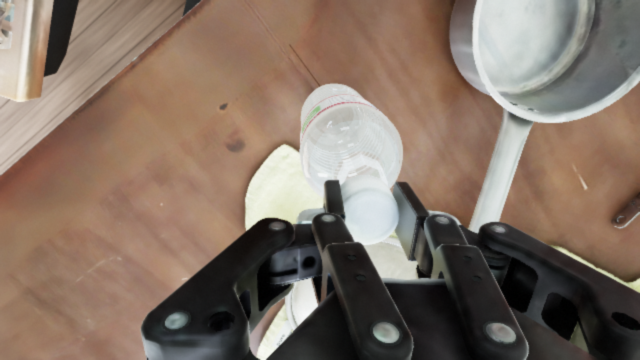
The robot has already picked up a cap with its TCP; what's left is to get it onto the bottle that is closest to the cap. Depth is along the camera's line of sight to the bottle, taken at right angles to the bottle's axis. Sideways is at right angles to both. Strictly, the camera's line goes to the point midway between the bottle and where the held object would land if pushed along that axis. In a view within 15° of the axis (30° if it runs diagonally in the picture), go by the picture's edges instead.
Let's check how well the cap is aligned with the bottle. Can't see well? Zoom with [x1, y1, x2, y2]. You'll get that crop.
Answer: [310, 130, 430, 250]
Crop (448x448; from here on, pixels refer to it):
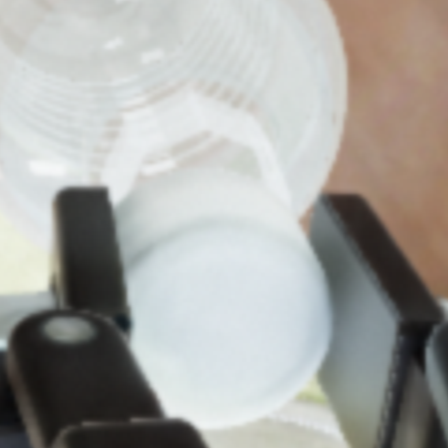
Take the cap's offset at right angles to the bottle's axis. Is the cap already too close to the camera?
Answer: No
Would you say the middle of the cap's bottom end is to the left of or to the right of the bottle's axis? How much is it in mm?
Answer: 4 mm left
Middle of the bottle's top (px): (202, 206)
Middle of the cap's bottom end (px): (195, 271)
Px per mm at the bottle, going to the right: 7.5
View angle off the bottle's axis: 23.9°
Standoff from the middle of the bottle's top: 3 mm
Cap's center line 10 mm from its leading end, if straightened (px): (208, 304)
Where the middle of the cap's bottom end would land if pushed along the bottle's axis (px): (192, 263)
